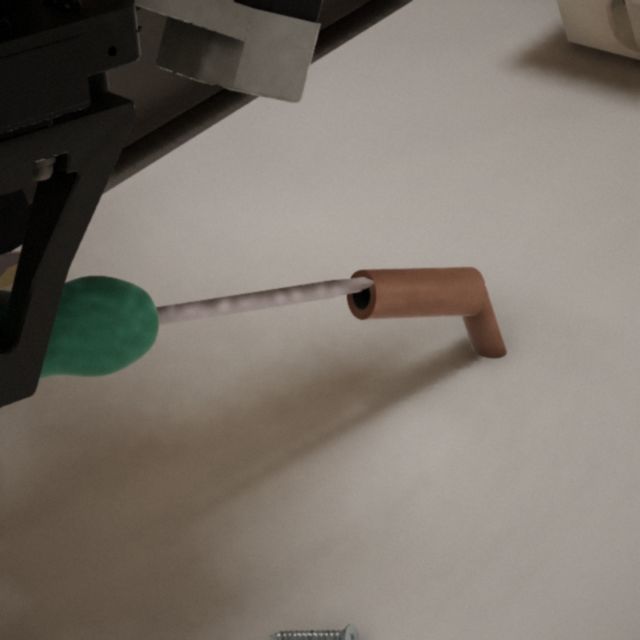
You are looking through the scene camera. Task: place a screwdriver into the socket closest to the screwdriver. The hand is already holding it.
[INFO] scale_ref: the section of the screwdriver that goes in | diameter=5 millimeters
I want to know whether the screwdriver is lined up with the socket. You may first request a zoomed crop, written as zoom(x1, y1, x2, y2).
zoom(270, 190, 450, 370)
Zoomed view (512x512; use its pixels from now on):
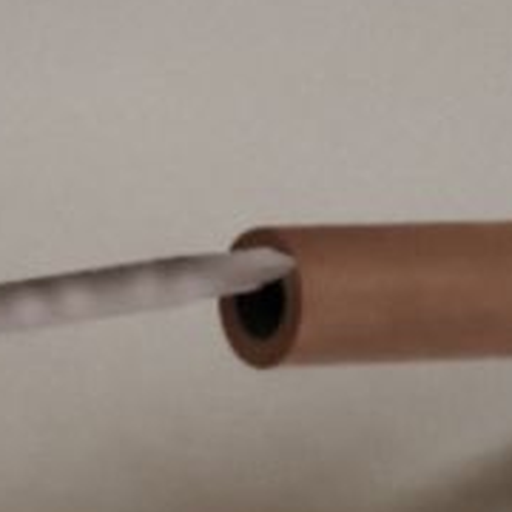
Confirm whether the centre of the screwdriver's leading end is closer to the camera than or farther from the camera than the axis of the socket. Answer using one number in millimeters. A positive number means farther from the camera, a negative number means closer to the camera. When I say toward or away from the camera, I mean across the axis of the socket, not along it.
-8.3
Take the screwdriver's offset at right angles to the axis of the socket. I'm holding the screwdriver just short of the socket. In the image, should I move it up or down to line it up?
down
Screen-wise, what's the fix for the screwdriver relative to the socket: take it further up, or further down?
Take it further down on the screen.
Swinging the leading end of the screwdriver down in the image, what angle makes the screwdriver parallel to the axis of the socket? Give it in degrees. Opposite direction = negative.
6
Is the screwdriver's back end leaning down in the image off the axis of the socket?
yes
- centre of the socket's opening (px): (259, 298)
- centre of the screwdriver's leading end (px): (292, 263)
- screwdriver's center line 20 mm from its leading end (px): (128, 290)
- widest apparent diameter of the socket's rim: 80 px
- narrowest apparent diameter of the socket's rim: 48 px
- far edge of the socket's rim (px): (235, 299)
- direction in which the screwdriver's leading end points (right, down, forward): [0.81, -0.14, 0.57]
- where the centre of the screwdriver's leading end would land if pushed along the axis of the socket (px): (309, 263)
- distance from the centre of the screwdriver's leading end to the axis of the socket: 8.9 mm
